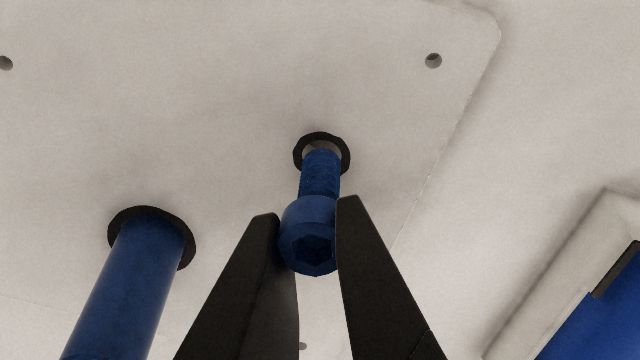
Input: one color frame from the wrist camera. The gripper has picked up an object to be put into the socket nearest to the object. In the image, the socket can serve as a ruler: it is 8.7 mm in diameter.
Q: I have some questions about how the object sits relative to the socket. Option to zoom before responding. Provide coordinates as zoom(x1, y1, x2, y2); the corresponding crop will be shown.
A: zoom(230, 90, 410, 270)
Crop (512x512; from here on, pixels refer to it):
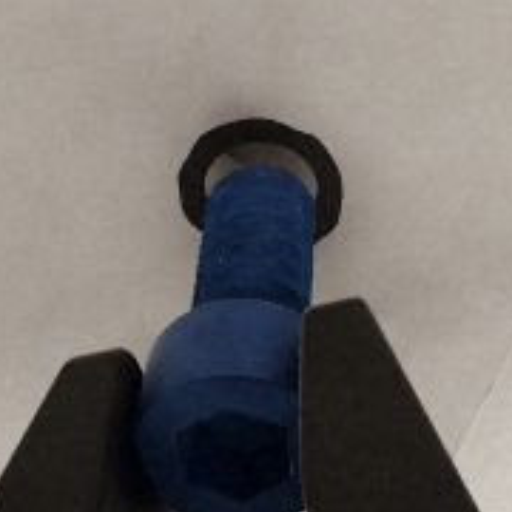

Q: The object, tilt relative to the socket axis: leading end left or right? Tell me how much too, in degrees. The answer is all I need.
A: 1 deg right

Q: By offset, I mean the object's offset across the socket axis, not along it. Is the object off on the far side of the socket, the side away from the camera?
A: No

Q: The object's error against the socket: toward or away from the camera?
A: Toward
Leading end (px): (260, 208)
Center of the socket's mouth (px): (260, 190)
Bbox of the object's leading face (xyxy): [206, 161, 315, 253]
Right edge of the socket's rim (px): (317, 195)
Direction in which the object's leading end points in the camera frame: [0.06, -0.56, 0.82]
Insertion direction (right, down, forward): [0.05, -0.57, 0.82]
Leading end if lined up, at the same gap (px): (257, 224)
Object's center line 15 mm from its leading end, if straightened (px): (250, 328)
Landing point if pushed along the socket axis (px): (263, 174)
